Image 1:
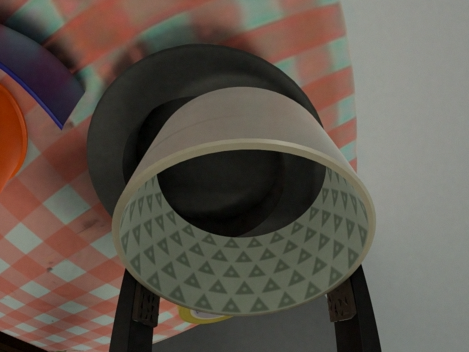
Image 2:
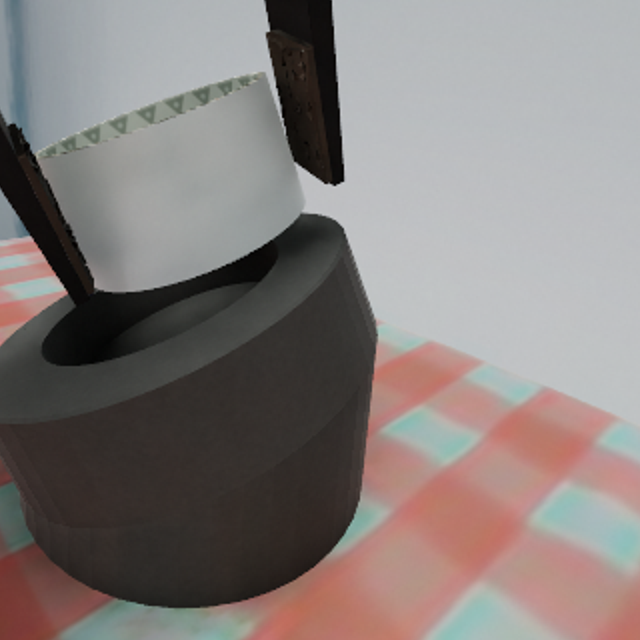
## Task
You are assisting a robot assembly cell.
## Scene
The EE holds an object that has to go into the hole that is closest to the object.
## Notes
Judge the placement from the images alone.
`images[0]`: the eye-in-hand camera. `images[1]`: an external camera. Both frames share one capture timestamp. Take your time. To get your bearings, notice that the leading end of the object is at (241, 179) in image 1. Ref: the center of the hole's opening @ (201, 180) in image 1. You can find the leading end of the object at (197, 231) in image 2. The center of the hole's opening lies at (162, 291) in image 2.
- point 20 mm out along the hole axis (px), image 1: (195, 204)
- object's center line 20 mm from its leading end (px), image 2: (176, 179)
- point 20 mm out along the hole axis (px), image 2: (138, 238)
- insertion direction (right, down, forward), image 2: [0.35, 0.90, 0.25]
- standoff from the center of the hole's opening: 12.0 mm
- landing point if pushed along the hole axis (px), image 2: (209, 261)
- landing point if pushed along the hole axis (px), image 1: (241, 166)

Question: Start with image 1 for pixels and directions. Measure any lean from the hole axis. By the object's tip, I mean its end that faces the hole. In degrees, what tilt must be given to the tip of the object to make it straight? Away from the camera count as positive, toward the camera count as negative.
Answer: +4.5°

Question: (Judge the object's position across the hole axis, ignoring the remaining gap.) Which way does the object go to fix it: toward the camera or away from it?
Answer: Away from the camera, 10.3 mm.

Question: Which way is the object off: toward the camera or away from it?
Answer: Toward the camera, 10.3 mm.

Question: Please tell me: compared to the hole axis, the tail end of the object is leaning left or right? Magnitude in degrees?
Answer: 1.0 deg right

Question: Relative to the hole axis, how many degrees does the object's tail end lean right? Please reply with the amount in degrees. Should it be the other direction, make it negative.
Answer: 1.0

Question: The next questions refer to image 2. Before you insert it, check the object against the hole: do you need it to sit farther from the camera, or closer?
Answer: Closer

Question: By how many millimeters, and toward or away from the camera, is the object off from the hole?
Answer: 9.6 mm away from the camera.
